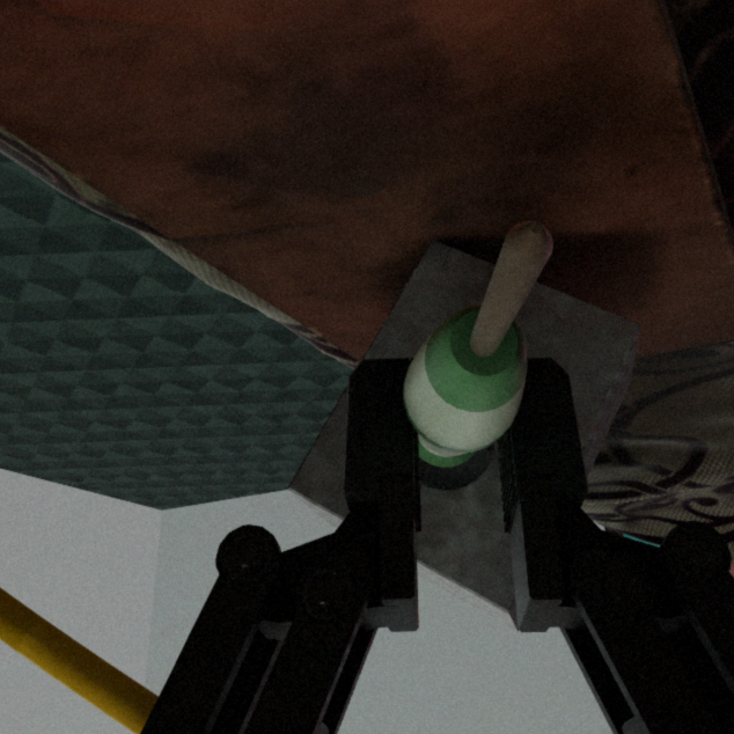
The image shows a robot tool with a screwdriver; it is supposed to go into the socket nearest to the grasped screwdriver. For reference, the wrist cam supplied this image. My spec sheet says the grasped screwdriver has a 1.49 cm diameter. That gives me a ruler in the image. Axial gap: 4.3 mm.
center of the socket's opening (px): (446, 442)
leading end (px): (444, 428)
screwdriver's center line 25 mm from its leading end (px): (449, 418)
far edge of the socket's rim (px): (429, 399)
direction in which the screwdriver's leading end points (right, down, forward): [0.03, 0.27, 0.96]
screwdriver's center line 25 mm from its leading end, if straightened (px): (428, 386)
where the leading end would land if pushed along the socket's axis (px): (447, 434)

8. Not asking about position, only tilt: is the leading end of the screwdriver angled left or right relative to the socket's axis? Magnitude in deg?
3° left

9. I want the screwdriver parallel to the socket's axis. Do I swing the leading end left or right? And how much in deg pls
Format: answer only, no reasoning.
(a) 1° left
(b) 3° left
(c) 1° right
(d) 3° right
d

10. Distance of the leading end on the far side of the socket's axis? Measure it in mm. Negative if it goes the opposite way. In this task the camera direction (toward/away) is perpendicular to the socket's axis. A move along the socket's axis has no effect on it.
1.4

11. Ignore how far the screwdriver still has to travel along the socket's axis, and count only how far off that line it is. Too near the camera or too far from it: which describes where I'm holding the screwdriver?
Too far from it.

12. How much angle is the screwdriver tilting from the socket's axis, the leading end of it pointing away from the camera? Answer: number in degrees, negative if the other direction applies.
15

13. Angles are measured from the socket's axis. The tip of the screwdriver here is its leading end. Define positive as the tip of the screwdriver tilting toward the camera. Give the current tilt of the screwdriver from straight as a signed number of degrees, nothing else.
-15
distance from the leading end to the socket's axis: 1.5 mm
